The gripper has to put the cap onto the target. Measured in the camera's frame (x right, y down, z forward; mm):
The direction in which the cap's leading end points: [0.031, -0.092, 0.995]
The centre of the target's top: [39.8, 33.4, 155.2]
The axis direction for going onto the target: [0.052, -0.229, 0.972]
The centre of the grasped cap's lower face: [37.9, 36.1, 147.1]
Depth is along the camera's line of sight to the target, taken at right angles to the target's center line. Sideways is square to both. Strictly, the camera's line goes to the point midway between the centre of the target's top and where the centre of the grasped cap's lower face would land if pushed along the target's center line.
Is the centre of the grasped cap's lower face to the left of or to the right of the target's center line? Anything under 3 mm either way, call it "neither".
neither

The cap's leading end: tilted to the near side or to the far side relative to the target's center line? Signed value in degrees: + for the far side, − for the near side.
+7

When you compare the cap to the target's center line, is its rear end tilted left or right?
right
